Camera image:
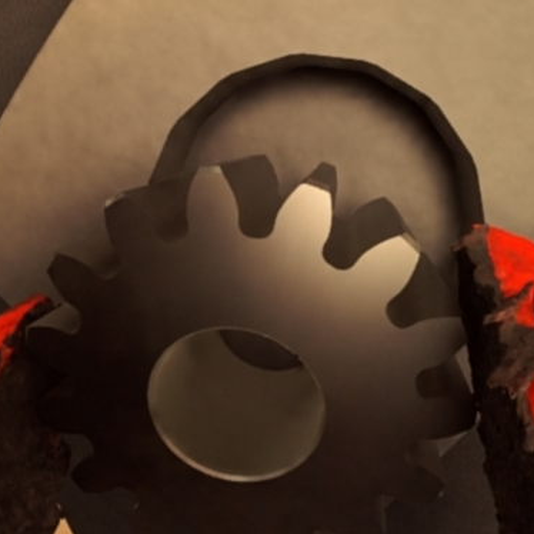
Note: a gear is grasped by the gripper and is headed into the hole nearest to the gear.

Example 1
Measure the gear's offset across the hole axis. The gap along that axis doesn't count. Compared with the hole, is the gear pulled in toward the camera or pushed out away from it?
Pushed out
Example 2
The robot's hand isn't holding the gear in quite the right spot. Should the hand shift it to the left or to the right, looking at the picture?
It should shift it to the right.
